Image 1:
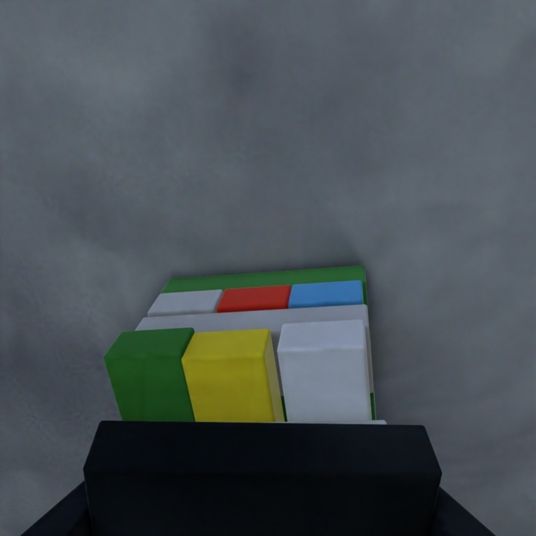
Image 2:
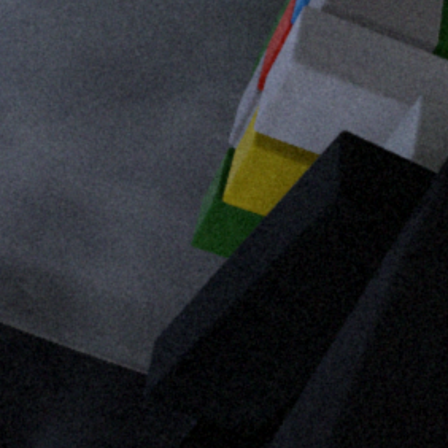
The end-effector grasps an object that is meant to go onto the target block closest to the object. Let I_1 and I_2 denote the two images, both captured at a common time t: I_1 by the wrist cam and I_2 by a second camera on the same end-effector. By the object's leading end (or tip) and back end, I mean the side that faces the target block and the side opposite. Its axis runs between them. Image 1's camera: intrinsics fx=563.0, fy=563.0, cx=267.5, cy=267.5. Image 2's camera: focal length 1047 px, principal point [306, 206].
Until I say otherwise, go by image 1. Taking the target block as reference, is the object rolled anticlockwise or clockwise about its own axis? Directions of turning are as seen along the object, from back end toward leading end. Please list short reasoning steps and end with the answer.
Across its leading end, its midline runs from [104, 457] to [417, 461]
Matched to the target block, that would run from [109, 477] to [418, 440]
So it's rolled about 10° clockwise
So: Clockwise

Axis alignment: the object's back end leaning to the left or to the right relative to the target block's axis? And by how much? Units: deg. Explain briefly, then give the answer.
Leading end at [262, 459]
10 mm back along its center line: [262, 510]
If it were straight, that would be at [252, 507]
The difference has a component of 10.4 px to the right
At about 6.8 px/mm, that's 10.4 / 6.8 = 1.5 mm
Its back end leans asin(1.5 / 10) = 9° that way, so its leading end points to the left
So: 9° right

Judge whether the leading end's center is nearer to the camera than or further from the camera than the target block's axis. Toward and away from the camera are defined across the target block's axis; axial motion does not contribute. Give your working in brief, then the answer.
Image 1: leading end at [262, 459], target block at [228, 390]
Image 2: leading end at [291, 269], target block at [285, 192]
Let g be the gap along the axis, d the offset away from image 1's camera, and s the offset to the right in image 1
s ≈ 8.9 mm
In image 1 it looks 8.8 mm out along the axis: 0.62 g + 0.79 d - 0.05 s = 8.8
In image 2 it looks 2.9 mm across the axis (right is positive): 0.85 d + 0.53 s = 2.9
Solving: g = 17.6 mm, d = -2.1 mm
So: Nearer

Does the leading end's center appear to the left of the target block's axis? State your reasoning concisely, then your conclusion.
Leading end at [262, 459], target block at [228, 390]
Gap along the axis ≈ 17.7 mm
Pushed straight on, it lands at [274, 393]
Its miss has a component of 46.0 px to the right
Scale that way ≈ 5.18 px/mm
Offset = 46.0 / 5.18 = 8.9 mm
So: No

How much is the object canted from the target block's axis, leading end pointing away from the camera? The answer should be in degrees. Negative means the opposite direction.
-1

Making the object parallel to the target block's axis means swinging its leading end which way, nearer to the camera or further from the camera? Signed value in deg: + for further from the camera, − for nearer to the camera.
+1

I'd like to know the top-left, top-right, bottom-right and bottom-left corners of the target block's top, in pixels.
[178, 357], [265, 353], [276, 422], [194, 424]

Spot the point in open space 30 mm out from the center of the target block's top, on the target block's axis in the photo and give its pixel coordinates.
[188, 514]

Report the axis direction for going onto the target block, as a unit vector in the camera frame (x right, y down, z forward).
[0.13, -0.41, 0.91]

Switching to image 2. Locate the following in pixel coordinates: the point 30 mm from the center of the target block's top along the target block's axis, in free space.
[244, 377]

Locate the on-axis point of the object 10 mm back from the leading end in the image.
[286, 333]

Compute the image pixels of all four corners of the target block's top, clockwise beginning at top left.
[251, 142], [357, 180], [316, 236], [218, 203]

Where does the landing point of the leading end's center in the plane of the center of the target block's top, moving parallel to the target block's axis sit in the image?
[313, 161]

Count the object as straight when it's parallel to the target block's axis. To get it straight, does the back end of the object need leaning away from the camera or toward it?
Away from the camera

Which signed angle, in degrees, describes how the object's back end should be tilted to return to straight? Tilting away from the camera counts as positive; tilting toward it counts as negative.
+7°

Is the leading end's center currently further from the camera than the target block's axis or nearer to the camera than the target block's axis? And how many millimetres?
8.6 mm nearer

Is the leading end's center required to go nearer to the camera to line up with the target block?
No
